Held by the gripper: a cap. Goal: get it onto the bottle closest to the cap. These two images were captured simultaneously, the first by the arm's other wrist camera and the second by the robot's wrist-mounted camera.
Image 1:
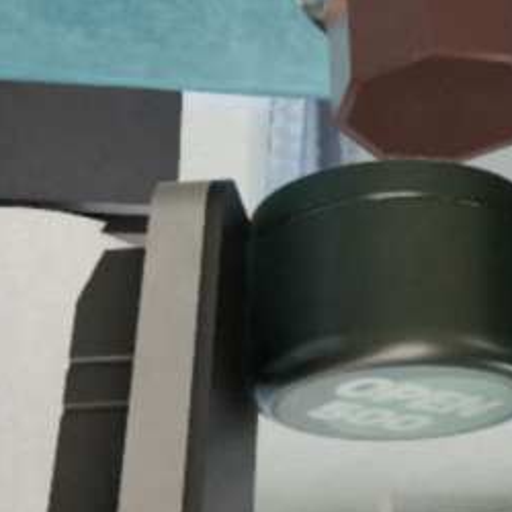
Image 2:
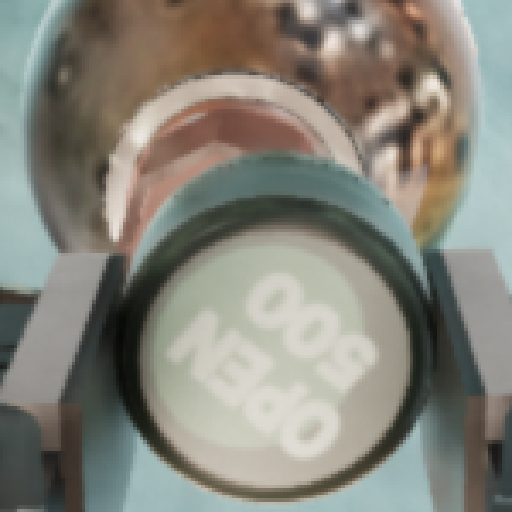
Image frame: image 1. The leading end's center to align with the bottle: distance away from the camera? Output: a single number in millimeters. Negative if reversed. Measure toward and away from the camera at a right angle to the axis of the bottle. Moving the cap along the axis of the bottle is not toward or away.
0
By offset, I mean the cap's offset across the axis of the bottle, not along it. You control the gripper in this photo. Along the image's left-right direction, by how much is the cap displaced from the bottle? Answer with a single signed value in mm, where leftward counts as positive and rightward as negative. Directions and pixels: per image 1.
+6 mm
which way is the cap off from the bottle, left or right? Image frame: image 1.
left
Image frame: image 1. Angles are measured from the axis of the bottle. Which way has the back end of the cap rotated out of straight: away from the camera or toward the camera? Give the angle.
Away from the camera, 2°
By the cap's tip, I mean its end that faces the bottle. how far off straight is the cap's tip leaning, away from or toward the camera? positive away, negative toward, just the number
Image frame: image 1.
-2°
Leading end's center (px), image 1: [394, 223]
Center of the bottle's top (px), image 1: [443, 111]
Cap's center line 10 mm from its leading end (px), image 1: [398, 316]
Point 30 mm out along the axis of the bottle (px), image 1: [468, 378]
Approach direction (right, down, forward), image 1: [-0.08, -0.83, 0.55]
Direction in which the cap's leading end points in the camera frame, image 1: [-0.05, -0.85, 0.52]
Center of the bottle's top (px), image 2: [226, 249]
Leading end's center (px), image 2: [278, 291]
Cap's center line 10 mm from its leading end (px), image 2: [277, 325]
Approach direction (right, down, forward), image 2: [-0.03, -0.24, 0.97]
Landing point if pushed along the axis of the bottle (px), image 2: [282, 249]
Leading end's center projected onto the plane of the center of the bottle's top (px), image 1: [387, 116]
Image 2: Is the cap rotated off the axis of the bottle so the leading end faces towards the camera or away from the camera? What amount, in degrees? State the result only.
2° away
